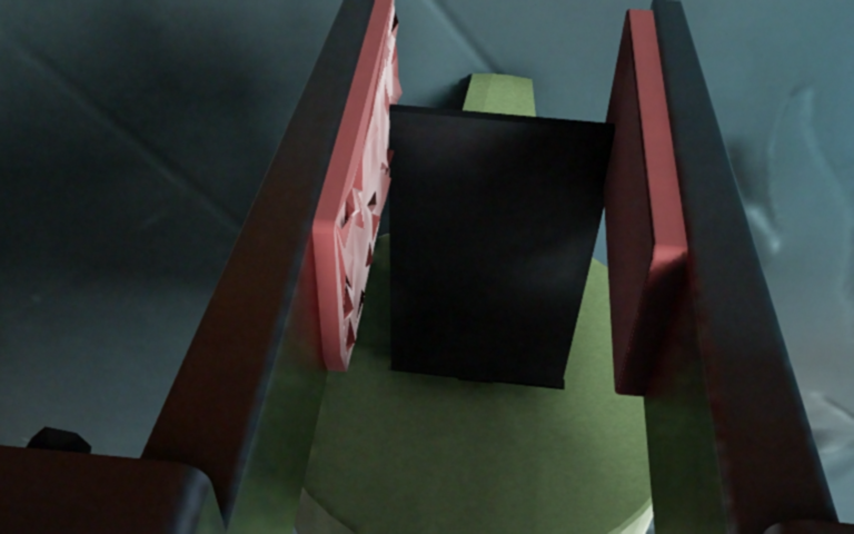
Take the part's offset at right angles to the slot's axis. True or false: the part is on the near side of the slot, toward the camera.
True
